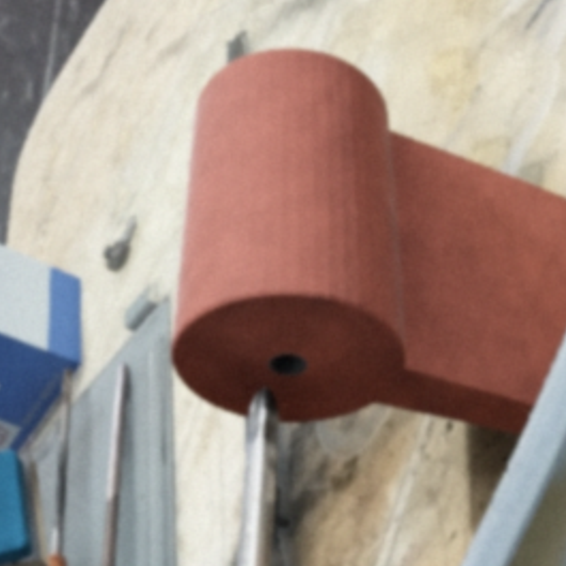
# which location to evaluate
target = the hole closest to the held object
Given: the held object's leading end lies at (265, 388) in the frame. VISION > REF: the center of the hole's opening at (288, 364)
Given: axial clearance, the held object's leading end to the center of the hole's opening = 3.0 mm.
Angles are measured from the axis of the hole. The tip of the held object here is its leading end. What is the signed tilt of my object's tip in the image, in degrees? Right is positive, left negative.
2°
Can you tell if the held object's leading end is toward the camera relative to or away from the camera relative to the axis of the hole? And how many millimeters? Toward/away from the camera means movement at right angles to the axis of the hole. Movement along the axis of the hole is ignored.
away, 3.1 mm
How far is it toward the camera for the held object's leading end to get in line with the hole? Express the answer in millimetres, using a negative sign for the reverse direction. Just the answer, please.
3.1
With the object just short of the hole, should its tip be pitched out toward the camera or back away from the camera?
Back away from the camera
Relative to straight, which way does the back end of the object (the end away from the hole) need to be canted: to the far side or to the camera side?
Camera side
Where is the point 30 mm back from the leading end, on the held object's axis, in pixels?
(254, 552)
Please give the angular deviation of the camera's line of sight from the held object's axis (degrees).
62°
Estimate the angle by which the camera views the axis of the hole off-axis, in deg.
57°
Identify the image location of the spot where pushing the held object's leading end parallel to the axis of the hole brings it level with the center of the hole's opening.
(266, 373)
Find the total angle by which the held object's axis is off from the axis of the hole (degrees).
4°
